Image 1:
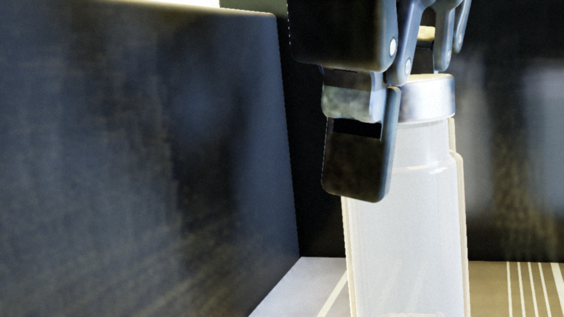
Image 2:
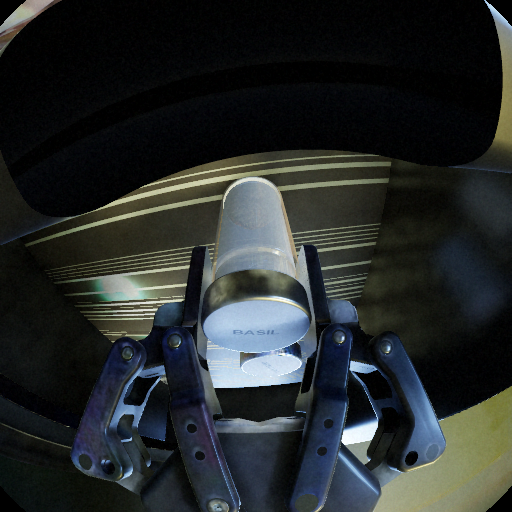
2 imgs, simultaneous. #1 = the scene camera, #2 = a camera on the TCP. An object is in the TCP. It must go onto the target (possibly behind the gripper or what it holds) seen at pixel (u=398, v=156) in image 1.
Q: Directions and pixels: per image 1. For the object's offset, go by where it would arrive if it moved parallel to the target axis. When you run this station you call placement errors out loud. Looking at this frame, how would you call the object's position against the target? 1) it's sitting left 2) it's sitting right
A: 1

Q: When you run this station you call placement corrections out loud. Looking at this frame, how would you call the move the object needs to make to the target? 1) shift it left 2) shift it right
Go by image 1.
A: 2
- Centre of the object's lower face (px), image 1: (389, 118)
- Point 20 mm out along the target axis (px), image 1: (395, 100)
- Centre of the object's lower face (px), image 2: (255, 303)
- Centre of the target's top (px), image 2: (256, 282)
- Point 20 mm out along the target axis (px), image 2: (257, 317)
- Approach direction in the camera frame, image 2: [-0.04, -0.68, 0.74]
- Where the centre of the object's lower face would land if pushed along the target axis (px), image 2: (254, 279)
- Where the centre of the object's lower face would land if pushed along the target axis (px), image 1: (392, 156)

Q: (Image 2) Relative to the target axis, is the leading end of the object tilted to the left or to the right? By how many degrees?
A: 0 degrees

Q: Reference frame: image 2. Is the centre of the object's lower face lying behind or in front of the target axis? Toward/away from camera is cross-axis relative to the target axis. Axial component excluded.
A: In front

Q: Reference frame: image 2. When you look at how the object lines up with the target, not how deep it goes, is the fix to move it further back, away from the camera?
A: Yes
